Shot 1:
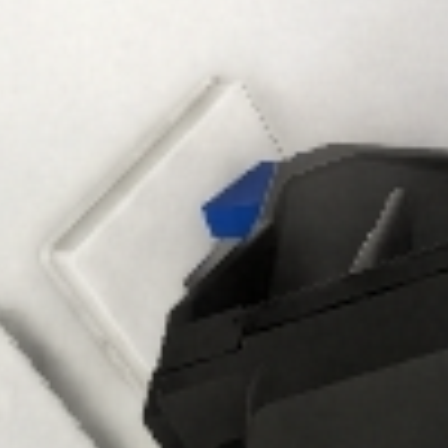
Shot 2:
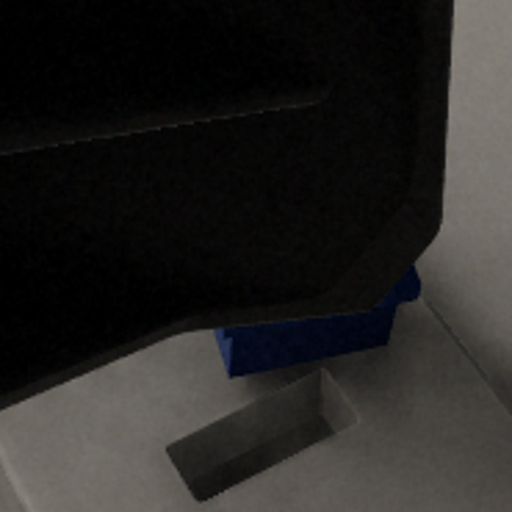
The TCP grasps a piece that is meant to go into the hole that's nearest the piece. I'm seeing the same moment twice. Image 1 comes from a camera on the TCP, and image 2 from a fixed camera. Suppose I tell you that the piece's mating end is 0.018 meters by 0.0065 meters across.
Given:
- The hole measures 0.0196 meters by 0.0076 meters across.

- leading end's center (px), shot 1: (237, 198)
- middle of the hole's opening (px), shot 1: (224, 261)
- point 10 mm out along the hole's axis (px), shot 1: (259, 268)
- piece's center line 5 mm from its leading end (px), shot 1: (255, 199)
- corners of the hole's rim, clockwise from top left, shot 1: (245, 211), (263, 239), (202, 312), (182, 283)
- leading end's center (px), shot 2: (300, 337)
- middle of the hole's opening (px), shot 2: (263, 433)
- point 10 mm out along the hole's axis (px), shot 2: (261, 385)
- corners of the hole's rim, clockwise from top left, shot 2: (164, 447), (324, 366), (361, 419), (198, 504)
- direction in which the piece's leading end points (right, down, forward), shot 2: [-0.07, 0.51, 0.86]
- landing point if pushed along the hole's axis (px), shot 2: (300, 341)
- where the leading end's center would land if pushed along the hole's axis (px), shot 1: (234, 198)
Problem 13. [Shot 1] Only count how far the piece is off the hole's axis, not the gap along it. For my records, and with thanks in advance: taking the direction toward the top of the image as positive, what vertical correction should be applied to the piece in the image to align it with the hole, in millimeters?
-12 mm
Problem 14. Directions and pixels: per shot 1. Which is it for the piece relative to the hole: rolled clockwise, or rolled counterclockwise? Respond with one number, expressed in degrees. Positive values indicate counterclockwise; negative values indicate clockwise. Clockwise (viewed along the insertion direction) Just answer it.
-13.4
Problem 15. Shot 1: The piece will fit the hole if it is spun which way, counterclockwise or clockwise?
counterclockwise
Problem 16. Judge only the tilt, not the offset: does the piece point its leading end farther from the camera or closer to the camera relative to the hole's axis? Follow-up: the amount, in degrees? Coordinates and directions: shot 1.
closer, 2.8°
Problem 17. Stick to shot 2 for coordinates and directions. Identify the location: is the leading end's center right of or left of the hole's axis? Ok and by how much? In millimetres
right, 4 mm
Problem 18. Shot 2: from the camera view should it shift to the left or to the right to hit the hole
to the left
